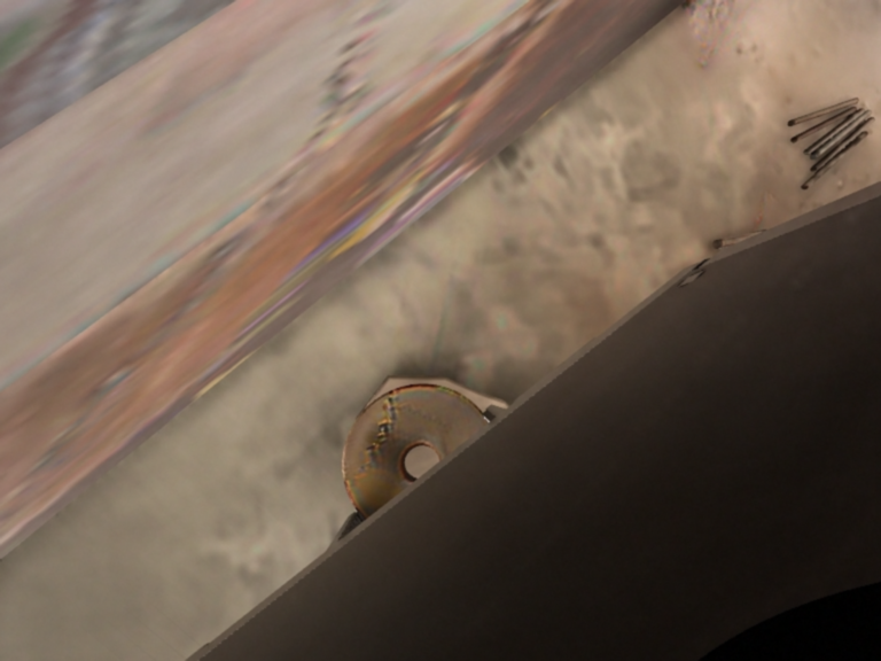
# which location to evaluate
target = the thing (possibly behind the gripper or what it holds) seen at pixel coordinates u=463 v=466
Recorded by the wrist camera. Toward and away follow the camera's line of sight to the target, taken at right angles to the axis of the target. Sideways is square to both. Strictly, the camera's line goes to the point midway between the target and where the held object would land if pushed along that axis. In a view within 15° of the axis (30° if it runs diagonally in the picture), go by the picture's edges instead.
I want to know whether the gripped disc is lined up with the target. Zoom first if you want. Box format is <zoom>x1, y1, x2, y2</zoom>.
<zoom>240, 111, 790, 661</zoom>
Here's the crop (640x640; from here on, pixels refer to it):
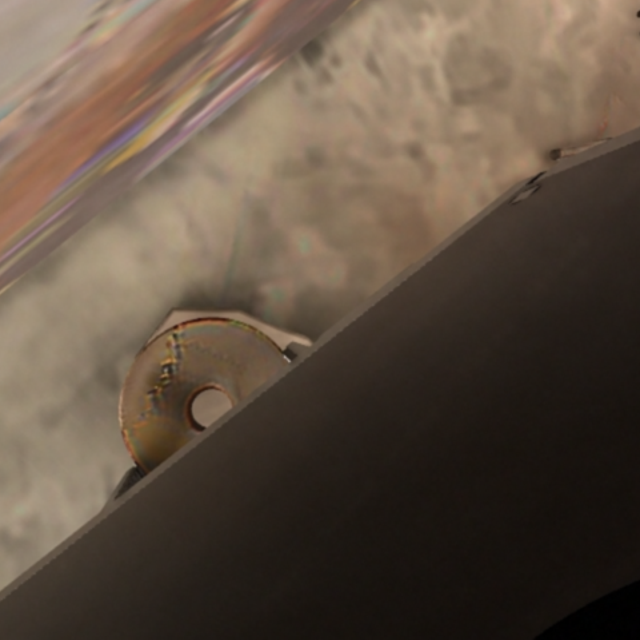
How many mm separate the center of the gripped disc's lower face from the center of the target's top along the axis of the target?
37.6 mm
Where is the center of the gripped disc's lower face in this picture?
(211, 407)
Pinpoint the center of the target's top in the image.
(259, 413)
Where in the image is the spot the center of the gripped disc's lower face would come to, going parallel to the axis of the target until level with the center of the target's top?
(199, 379)
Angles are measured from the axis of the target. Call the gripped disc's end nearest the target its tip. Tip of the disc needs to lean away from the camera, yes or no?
No
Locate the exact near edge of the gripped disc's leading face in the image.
(166, 330)
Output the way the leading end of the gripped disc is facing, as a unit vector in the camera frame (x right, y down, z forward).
[-0.09, 0.01, 1.00]
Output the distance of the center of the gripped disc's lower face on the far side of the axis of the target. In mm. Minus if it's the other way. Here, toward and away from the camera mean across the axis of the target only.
-31.6
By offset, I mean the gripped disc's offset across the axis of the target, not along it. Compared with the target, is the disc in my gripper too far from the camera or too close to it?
It's too close to the camera.
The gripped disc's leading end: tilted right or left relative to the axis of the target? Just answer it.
Right
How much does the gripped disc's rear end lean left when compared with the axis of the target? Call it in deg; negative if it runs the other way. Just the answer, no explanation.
6
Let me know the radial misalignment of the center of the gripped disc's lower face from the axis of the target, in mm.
35.5 mm
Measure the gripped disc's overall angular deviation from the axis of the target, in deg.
7 degrees
